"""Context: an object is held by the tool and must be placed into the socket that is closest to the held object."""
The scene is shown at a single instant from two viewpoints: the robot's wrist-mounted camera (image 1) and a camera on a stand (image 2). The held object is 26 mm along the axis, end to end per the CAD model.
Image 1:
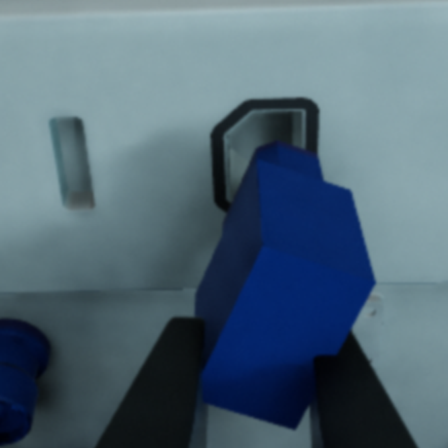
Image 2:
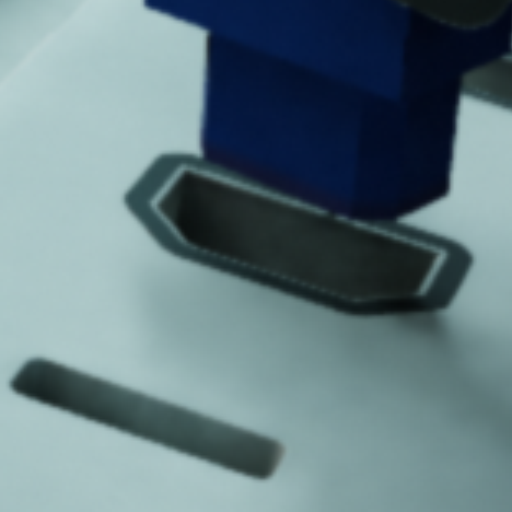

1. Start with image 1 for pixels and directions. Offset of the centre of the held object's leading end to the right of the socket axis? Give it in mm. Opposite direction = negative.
0
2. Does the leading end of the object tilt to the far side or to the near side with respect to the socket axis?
Far side
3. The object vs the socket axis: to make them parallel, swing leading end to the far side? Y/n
No
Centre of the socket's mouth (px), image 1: (264, 167)
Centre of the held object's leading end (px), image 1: (266, 195)
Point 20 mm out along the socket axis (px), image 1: (274, 279)
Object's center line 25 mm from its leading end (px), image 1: (279, 334)
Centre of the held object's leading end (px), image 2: (312, 171)
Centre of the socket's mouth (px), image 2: (292, 239)
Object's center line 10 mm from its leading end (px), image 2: (325, 32)
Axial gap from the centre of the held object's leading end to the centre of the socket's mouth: 5 mm
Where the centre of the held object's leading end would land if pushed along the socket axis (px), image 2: (295, 240)
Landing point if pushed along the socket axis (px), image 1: (264, 168)
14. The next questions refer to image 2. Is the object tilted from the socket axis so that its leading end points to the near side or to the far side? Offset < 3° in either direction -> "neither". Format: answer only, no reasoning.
neither
